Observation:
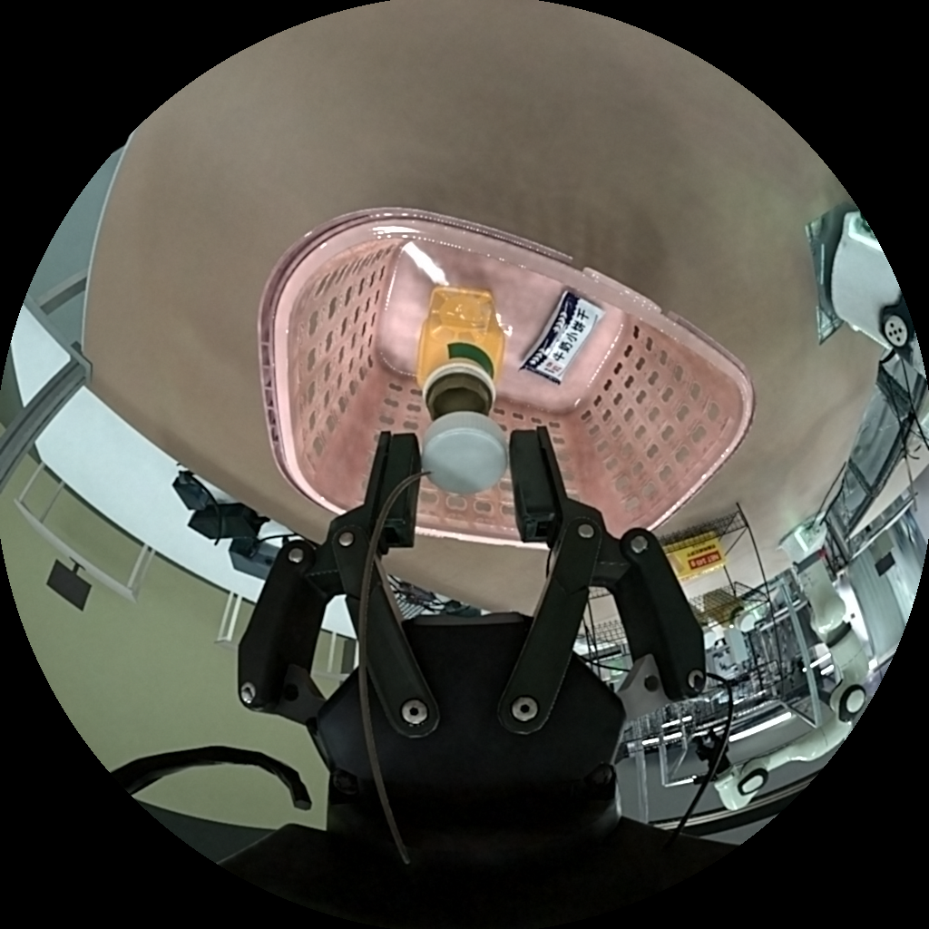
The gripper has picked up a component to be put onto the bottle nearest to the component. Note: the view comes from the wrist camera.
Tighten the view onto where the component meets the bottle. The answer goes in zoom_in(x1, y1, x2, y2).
zoom_in(390, 320, 580, 510)
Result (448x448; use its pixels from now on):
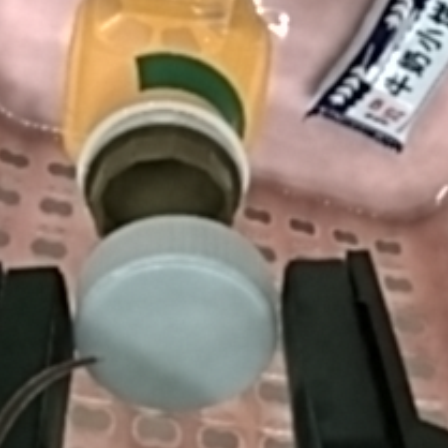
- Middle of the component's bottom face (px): (175, 299)
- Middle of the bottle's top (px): (162, 213)
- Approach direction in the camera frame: [-0.01, -0.72, 0.69]
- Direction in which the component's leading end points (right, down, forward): [0.00, -0.66, 0.75]
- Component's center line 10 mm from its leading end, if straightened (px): (176, 336)
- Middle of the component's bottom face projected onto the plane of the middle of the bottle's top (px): (173, 202)

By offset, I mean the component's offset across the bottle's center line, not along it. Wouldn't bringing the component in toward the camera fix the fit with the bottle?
No

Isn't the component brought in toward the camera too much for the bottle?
Yes

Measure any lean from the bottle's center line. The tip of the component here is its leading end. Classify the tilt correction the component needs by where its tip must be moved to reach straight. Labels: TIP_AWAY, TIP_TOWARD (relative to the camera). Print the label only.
TIP_TOWARD

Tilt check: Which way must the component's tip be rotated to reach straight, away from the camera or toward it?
The tip must be rotated 5° toward the camera.

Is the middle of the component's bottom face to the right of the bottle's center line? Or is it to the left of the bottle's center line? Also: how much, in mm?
Right, 2.5 mm

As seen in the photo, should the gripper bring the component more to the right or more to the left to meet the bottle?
It should bring it more to the left.
